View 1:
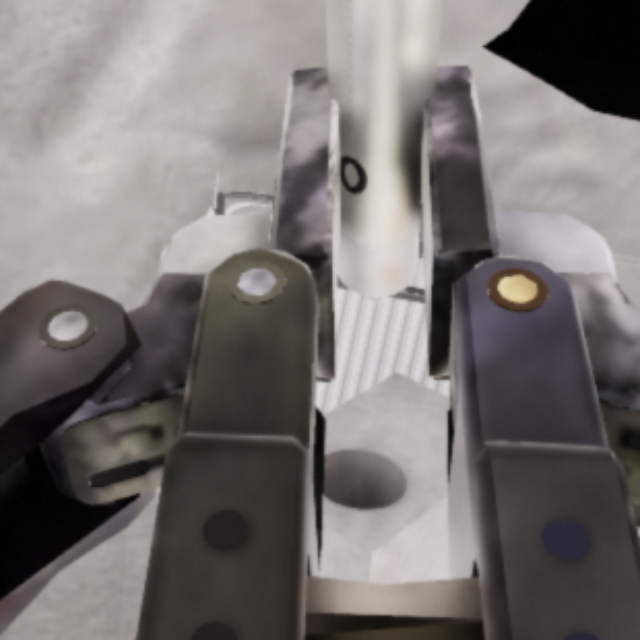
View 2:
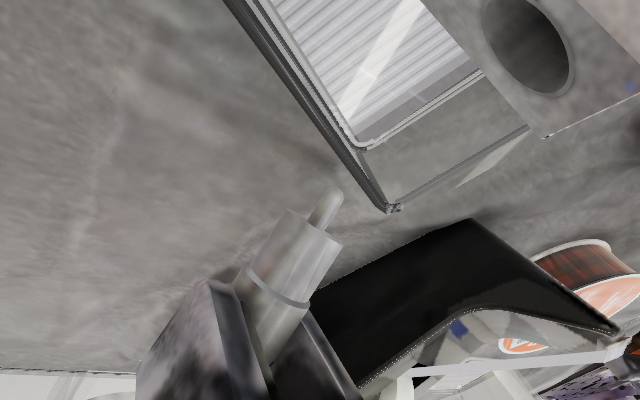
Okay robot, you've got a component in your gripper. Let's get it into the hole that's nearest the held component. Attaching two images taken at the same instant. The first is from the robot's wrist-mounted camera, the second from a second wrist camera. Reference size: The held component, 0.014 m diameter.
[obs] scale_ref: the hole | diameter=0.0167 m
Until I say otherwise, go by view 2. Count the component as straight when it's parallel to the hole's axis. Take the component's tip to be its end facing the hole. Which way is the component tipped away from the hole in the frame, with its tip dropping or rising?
rising
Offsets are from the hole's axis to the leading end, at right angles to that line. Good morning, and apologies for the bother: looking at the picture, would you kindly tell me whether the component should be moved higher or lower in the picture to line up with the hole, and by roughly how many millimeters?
Higher, by 0.8 mm
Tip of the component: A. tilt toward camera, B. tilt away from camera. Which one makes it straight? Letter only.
A
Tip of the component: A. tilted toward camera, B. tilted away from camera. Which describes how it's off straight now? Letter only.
B
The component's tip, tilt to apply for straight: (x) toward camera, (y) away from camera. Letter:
x
